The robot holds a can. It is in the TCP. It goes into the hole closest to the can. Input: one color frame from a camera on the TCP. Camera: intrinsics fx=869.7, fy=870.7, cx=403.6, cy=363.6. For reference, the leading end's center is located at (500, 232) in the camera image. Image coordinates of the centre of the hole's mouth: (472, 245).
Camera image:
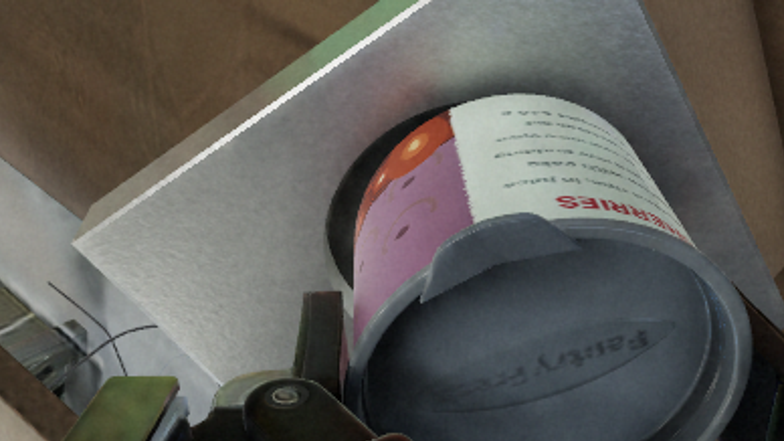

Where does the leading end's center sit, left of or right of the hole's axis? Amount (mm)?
Right, 6.5 mm

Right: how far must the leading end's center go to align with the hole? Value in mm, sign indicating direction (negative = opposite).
-6.5

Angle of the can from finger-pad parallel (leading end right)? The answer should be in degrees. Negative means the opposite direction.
0

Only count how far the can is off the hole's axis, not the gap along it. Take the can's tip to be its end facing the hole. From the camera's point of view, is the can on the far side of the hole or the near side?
The near side

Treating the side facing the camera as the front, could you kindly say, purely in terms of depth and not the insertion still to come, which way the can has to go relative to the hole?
Toward the back

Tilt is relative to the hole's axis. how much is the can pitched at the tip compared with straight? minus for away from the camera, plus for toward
+3°

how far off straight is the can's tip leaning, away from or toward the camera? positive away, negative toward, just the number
-3°

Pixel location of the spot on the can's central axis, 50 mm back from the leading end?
(545, 392)

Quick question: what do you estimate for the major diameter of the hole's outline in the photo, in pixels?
301 px

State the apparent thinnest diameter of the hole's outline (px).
258 px

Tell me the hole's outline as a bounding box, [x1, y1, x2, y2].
[324, 101, 621, 362]

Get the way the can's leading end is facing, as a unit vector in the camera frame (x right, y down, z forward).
[-0.06, -0.65, 0.76]

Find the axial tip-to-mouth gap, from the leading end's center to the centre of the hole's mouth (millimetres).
5.0 mm

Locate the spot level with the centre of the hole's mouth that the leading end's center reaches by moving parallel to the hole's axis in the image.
(497, 221)

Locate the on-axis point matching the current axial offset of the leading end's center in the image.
(475, 257)

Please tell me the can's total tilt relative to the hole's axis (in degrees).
3°
